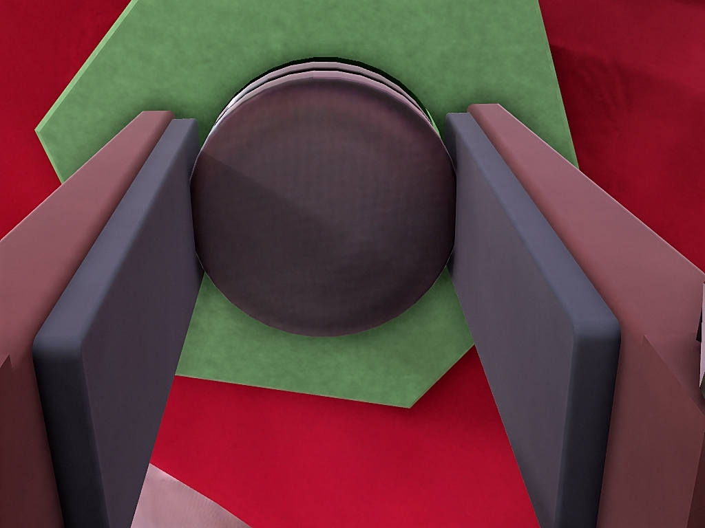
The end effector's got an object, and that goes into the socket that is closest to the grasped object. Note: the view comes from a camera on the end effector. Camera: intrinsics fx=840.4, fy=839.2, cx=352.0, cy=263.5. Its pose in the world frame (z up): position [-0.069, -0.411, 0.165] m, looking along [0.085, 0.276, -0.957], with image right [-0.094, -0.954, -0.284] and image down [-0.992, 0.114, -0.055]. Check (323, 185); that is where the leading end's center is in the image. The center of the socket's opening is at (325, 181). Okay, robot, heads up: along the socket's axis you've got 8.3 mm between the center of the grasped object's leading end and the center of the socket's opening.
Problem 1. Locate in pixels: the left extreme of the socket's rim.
(202, 191)

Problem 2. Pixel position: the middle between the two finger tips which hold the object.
(323, 188)

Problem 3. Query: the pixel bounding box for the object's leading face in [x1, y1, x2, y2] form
[199, 61, 444, 298]

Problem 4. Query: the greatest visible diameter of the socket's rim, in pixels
245

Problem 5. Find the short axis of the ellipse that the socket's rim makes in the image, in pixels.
234

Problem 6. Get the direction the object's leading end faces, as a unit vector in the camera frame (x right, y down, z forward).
[-0.04, -0.37, 0.93]

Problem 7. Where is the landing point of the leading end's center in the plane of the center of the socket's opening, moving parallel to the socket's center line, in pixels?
(322, 169)

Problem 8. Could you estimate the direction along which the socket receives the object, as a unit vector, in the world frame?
[0.46, 0.26, -0.85]

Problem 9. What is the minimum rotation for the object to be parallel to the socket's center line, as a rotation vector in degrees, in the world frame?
[1, -1, 0]

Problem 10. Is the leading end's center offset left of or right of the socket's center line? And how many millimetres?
0.3 mm left

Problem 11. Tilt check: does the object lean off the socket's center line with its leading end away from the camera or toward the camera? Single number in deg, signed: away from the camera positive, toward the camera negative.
1

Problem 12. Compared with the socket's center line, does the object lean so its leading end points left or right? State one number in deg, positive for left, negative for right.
-1

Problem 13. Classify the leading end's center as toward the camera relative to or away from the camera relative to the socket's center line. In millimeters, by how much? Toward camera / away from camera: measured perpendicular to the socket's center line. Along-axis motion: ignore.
1.9 mm toward

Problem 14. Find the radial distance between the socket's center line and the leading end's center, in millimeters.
1.9
